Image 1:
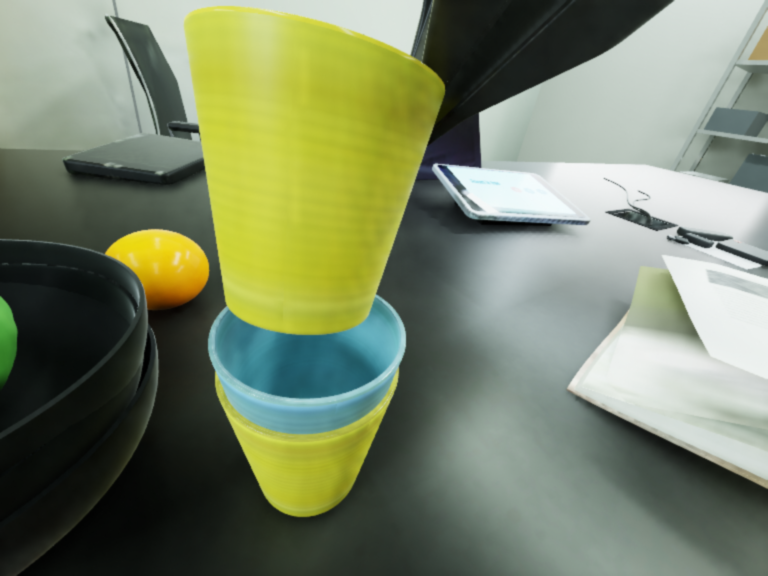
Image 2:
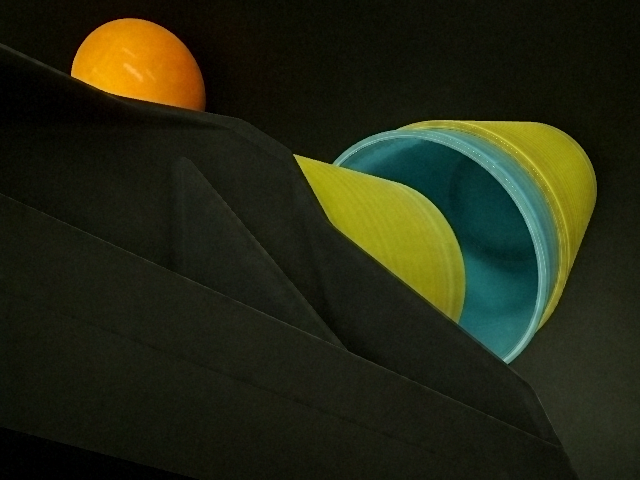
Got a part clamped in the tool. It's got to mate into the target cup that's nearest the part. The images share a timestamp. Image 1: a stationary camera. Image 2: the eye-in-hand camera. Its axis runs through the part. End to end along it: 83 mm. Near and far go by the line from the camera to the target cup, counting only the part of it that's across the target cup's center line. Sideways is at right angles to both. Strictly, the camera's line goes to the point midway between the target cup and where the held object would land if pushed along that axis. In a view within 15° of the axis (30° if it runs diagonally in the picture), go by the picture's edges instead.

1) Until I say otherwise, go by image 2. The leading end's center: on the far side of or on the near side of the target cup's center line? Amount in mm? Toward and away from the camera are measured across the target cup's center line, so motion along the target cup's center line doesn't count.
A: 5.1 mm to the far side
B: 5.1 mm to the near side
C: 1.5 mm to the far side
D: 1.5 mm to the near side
A

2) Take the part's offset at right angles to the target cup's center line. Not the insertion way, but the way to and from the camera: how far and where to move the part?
5.1 mm closer to the camera

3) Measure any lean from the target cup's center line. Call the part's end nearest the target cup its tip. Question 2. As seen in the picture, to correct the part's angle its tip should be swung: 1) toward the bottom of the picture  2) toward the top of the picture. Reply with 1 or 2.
2

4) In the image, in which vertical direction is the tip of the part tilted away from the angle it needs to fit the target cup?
Down
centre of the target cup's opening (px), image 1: (313, 326)
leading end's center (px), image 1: (301, 304)
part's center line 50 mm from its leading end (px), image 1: (315, 174)
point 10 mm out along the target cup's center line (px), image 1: (314, 306)
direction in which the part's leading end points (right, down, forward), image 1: [-0.18, 0.93, 0.32]
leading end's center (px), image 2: (381, 275)
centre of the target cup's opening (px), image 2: (412, 262)
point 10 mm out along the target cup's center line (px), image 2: (396, 273)
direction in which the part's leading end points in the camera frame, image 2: [0.64, -0.07, 0.76]
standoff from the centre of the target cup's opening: 9.6 mm
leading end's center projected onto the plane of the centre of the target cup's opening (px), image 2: (397, 264)
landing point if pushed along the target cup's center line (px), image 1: (301, 322)
